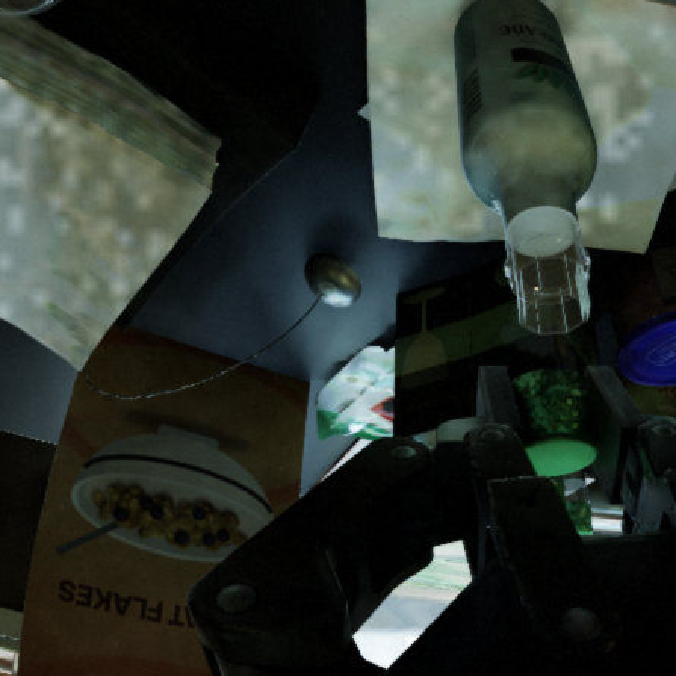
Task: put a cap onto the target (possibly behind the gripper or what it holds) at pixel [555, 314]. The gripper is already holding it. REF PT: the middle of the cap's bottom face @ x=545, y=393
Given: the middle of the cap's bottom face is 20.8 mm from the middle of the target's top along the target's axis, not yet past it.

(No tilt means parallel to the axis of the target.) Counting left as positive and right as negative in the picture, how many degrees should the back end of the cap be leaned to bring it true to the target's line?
1.8°
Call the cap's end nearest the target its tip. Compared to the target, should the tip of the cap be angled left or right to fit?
Right.
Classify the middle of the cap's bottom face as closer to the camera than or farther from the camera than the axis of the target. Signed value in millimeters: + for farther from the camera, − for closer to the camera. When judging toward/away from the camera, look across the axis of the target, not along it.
6.2
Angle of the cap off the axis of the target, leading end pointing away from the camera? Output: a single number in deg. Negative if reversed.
1.9
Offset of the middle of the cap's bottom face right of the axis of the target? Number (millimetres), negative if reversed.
-5.5
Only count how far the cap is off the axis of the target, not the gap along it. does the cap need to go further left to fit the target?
no
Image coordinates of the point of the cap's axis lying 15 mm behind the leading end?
x=552, y=443
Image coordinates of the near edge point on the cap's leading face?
x=541, y=368
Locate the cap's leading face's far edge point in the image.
x=548, y=415
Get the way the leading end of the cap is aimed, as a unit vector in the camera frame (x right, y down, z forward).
[-0.04, -0.81, 0.58]
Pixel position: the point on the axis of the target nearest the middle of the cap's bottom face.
x=564, y=379
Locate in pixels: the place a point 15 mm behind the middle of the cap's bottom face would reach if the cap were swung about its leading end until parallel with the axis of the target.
x=550, y=444
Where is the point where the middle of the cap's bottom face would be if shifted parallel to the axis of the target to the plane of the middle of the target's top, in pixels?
x=538, y=329
